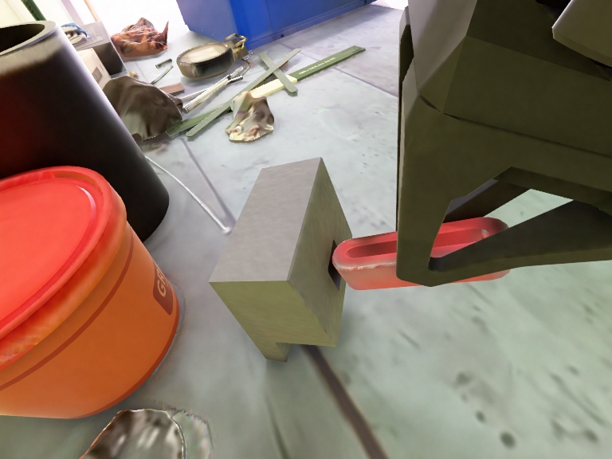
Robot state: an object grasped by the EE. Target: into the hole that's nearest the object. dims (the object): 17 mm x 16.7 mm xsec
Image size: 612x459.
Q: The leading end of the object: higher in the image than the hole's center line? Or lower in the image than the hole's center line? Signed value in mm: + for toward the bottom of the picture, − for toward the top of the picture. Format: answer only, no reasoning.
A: 0.4
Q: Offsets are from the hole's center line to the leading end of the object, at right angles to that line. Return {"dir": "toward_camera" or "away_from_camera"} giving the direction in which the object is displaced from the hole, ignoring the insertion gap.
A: {"dir": "toward_camera"}
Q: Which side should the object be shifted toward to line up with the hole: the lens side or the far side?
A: the far side
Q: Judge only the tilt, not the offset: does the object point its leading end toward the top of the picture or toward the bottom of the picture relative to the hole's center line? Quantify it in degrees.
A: Down, 5°
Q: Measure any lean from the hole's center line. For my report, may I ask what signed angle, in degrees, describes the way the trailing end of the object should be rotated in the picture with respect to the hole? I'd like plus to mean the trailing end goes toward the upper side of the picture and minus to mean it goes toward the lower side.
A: -5°
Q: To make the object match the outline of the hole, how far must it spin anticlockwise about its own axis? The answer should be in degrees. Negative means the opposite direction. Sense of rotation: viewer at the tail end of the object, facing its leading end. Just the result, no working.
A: -1
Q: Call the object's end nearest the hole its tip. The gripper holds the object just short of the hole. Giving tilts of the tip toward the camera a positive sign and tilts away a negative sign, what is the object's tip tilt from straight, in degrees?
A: -5°
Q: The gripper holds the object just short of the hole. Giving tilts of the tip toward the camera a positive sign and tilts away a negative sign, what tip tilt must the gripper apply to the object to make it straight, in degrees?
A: +5°
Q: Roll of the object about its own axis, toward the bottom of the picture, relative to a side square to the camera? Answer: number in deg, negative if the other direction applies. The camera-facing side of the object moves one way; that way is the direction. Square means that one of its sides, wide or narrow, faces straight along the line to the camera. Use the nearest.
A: -35
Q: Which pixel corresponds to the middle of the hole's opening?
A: (336, 265)
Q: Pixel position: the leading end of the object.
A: (339, 265)
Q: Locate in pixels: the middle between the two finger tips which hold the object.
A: (412, 259)
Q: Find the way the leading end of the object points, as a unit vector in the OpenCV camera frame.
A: [-0.87, 0.17, 0.47]
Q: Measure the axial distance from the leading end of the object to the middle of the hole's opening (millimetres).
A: 2.7 mm
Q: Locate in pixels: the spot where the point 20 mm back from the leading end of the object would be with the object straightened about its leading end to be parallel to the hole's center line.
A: (383, 264)
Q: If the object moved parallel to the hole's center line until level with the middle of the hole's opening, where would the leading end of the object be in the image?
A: (333, 266)
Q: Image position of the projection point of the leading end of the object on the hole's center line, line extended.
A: (341, 264)
